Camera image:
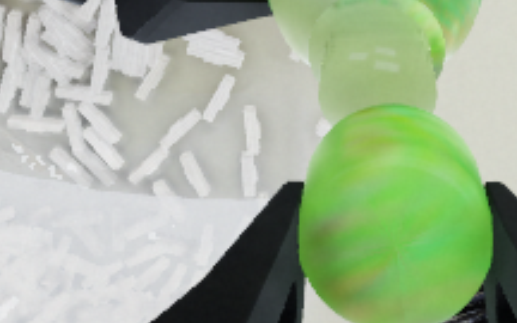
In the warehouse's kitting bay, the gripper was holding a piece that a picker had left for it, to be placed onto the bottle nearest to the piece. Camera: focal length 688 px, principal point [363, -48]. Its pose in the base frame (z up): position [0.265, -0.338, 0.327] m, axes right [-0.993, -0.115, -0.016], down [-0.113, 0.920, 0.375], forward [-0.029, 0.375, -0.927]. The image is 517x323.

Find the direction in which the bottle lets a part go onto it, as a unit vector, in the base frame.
[0.00, 0.00, -1.00]
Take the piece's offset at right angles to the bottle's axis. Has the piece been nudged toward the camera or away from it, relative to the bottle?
Away from it
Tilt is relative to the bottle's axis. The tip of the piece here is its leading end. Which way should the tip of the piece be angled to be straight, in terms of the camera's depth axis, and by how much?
Toward the camera, 15°
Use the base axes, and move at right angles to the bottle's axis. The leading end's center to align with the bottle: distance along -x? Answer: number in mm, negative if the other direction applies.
-2.8
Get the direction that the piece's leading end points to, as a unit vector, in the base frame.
[-0.04, 0.26, -0.96]
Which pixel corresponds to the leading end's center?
[392, 185]
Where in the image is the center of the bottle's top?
[377, 96]
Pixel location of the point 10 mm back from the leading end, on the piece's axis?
[393, 213]
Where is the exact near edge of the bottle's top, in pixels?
[376, 43]
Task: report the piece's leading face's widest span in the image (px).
173
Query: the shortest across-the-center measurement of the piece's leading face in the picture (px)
163
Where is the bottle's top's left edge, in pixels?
[317, 97]
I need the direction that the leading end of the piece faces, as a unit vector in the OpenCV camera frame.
[0.02, -0.12, 0.99]
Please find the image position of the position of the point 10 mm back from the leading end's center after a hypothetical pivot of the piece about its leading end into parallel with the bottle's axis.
[394, 228]
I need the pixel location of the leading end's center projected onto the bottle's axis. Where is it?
[378, 171]
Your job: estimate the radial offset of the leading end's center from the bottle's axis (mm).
3.8
